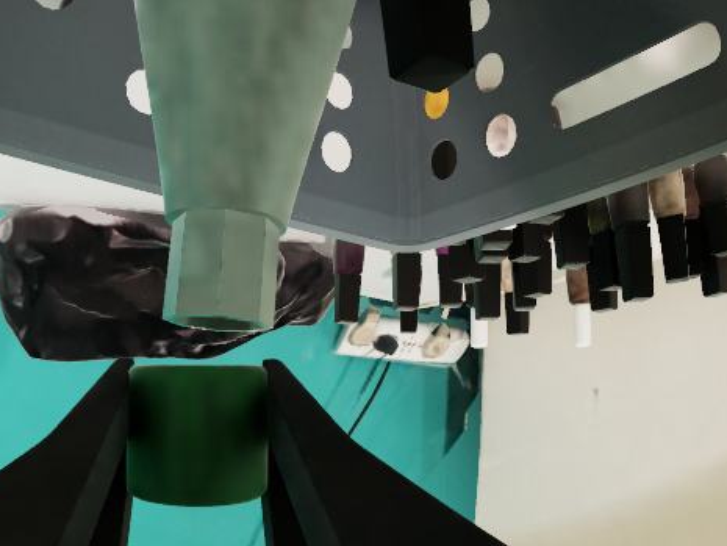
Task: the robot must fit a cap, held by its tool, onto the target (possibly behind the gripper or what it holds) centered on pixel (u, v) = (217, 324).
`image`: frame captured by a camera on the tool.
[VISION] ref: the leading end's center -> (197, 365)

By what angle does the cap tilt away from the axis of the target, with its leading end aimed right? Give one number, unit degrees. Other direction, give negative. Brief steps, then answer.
Leading end at (197, 365)
20 mm back along its center line: (196, 484)
If it were straight, that would be at (185, 484)
The difference has a component of 10.8 px right
At about 6.21 px/mm, that's 10.8 / 6.21 = 1.7 mm
Its rear end leans asin(1.7 / 20) = 5° that way, so its leading end points left
Answer: -5
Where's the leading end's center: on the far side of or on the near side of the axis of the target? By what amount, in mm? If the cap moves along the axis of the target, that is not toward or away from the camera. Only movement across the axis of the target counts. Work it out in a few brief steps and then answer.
Leading end at (197, 365), target at (217, 324)
Gap along the axis ≈ 6.8 mm
Pushed straight on, it lands at (201, 324)
Its miss has a component of 2.2 px to the far side
Scale that way ≈ 0.85 px/mm
Offset = 2.2 / 0.85 = 2.6 mm
Answer: far side, 2.6 mm
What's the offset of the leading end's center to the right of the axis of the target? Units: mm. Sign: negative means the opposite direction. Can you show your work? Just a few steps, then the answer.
Leading end at (197, 365), target at (217, 324)
Gap along the axis ≈ 6.8 mm
Pushed straight on, it lands at (201, 324)
Its miss has a component of 15.7 px left
Scale that way ≈ 6.1 px/mm
Offset = 15.7 / 6.1 = 2.6 mm
Answer: -2.6
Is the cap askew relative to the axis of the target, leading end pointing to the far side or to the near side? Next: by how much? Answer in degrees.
near side, 4°
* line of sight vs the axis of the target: 82°
